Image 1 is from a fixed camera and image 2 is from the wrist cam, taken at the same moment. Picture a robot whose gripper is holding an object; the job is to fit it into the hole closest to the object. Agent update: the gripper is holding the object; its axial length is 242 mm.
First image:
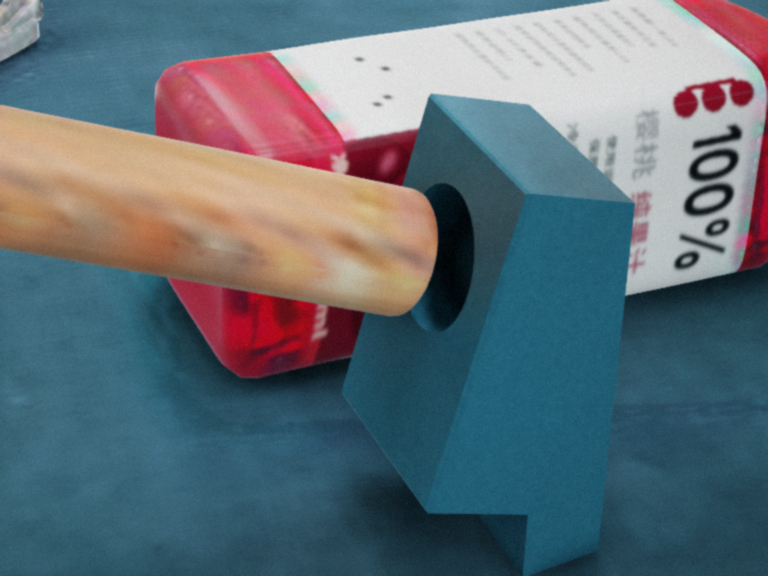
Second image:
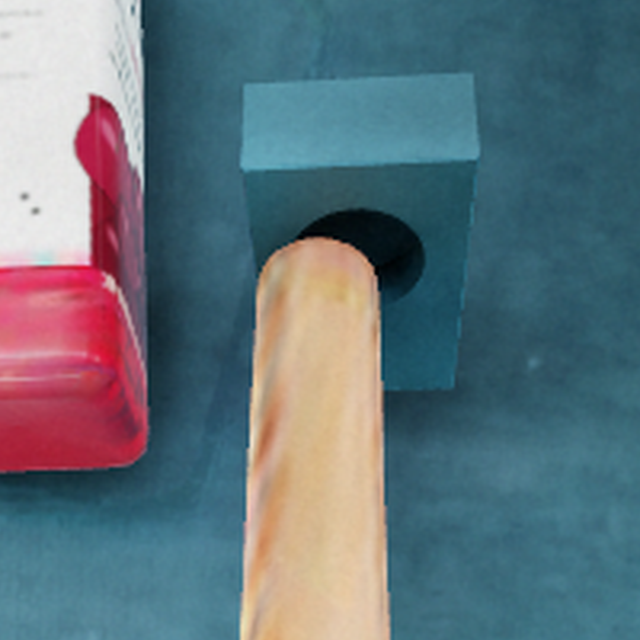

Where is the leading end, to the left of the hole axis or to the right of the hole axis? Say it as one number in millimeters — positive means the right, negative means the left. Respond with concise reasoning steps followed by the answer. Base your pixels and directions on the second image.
Leading end at (317, 285), hole at (355, 264)
Gap along the axis ≈ 2.2 mm
Pushed straight in, it lands at (317, 277)
Its miss has a component of 38.3 px to the left
Scale that way ≈ 4.61 px/mm
Offset = 38.3 / 4.61 = 8.3 mm
=> -8.3
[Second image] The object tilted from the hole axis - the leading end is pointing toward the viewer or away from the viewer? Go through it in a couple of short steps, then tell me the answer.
Leading end at (317, 285)
50 mm back along its center line: (316, 462)
If it were straight, that would be at (317, 479)
The difference has a component of 16.0 px toward the viewer
At about 2.89 px/mm, that's 16.0 / 2.89 = 5.5 mm
Its back end leans asin(5.5 / 50) = 6° that way, so its leading end points away from the viewer
=> away
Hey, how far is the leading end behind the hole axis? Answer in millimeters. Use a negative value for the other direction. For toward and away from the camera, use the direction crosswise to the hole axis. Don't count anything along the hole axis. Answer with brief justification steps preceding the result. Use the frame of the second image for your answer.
The second image: leading end at (317, 285), hole at (355, 264)
The first image: leading end at (405, 254), hole at (436, 258)
Let g be the gap along the axis, d the offset away from the second image's camera, and s the offset to the right in the second image
s ≈ -8.3 mm
In the second image it looks 4.0 mm out along the axis: 0.72 g + 0.7 d + 0.02 s = 4.0
In the first image it looks -0.4 mm across the axis (down is positive): 0.89 d + 0.45 s = -0.4
Solving: g = 2.1 mm, d = 3.7 mm
=> 3.7
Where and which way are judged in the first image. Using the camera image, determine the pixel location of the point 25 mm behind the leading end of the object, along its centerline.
(296, 233)
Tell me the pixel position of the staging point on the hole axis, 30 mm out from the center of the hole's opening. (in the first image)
(298, 248)
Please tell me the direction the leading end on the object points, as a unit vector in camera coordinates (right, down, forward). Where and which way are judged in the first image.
[0.85, 0.15, 0.50]
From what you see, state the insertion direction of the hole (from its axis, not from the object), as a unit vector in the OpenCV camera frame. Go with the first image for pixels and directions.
[0.89, 0.06, 0.46]
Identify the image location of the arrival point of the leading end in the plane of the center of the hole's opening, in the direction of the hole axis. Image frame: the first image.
(415, 254)
